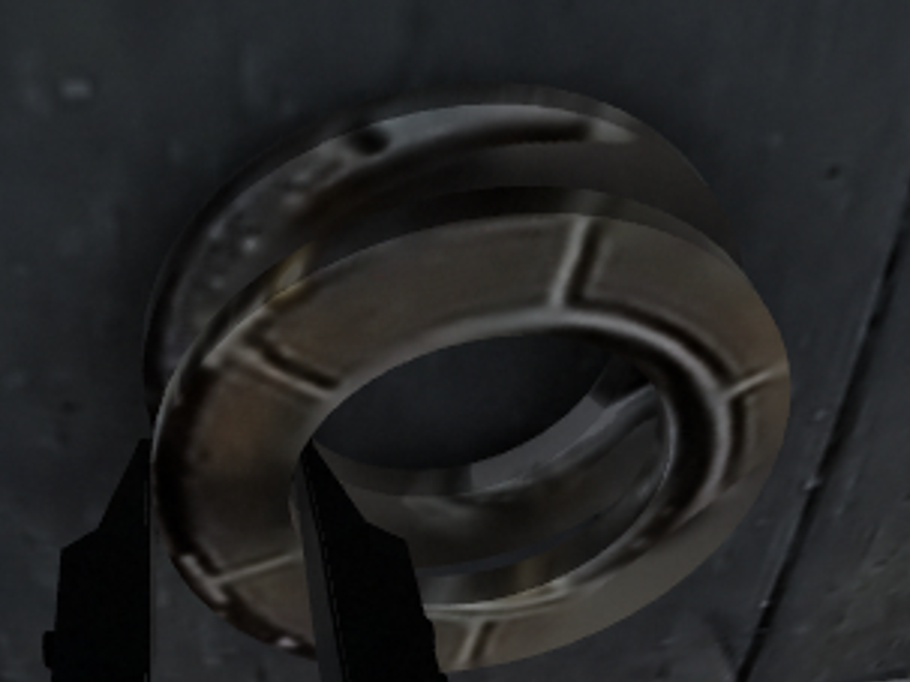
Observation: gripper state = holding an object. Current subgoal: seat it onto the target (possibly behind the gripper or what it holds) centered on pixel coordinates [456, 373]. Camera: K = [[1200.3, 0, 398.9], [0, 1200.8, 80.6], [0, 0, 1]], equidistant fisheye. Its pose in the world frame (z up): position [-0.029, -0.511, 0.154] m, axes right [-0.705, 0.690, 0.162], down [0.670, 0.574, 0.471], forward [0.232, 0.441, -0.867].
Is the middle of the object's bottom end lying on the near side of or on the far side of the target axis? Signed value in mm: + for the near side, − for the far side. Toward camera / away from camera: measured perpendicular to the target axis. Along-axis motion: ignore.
-5.7
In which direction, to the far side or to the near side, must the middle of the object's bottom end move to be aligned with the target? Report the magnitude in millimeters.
Near side, 5.7 mm
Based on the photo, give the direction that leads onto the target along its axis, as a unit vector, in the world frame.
[0.00, 0.00, -1.00]
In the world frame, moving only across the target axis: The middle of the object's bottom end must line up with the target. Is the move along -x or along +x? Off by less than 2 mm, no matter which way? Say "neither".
-x
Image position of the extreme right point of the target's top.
(747, 280)
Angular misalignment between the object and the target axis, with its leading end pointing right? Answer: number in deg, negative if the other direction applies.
0
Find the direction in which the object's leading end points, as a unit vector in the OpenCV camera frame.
[-0.16, -0.46, 0.88]
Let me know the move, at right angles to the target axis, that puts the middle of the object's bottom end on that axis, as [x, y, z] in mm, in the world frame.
[-3.6, -4.5, 0.0]
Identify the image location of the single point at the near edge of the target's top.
(381, 118)
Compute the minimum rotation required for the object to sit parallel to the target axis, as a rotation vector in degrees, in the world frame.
[-1, 1, 0]
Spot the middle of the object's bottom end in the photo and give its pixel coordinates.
(476, 455)
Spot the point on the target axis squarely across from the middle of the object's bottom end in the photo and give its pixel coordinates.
(474, 430)
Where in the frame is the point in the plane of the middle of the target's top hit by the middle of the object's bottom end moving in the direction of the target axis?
(459, 397)
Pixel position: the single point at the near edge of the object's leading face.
(400, 203)
